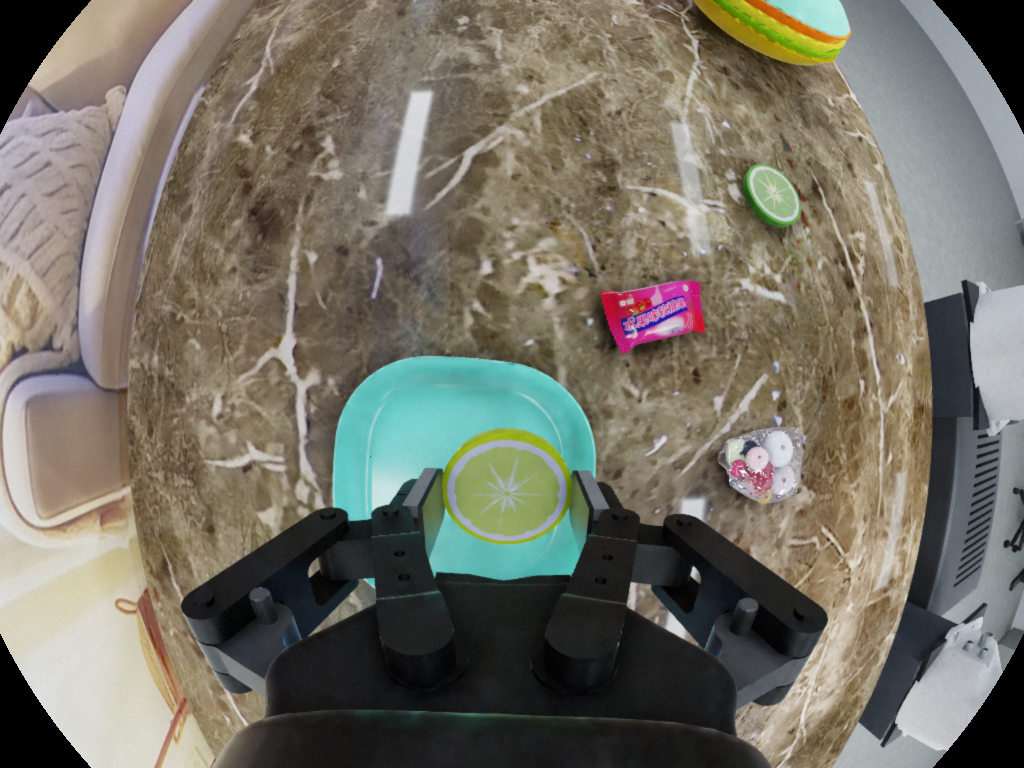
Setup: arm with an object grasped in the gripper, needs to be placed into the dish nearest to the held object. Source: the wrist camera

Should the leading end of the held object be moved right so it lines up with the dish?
no

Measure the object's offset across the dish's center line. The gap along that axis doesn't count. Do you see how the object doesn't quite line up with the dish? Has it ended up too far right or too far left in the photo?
It's ended up too far right.

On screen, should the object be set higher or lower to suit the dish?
lower

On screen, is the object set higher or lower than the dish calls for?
higher

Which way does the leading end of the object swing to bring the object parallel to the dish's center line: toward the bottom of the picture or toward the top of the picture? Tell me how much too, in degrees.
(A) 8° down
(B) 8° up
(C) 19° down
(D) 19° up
C

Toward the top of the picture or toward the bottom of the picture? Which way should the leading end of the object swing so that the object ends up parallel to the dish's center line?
down

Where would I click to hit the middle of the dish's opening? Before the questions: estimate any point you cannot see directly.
(457, 494)

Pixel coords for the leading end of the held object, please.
(507, 483)

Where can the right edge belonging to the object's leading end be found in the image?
(568, 483)

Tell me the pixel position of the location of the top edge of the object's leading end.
(506, 426)

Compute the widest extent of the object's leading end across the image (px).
122 px

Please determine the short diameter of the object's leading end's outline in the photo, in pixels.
105 px

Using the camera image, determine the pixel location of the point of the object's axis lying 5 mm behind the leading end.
(507, 489)

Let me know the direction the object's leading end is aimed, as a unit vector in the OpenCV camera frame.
[0.01, -0.27, 0.96]

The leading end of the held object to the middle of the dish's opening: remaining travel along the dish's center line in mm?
Can't tell exactly from nearly end-on: roughly 14 to 35 mm. A look from the side would settle it.

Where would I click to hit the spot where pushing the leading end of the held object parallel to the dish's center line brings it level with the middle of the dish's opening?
(507, 472)

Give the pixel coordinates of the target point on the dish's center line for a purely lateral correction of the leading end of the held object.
(448, 508)

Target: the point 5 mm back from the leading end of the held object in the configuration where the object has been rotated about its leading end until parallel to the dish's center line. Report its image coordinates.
(507, 486)

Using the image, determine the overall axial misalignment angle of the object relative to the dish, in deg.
19°
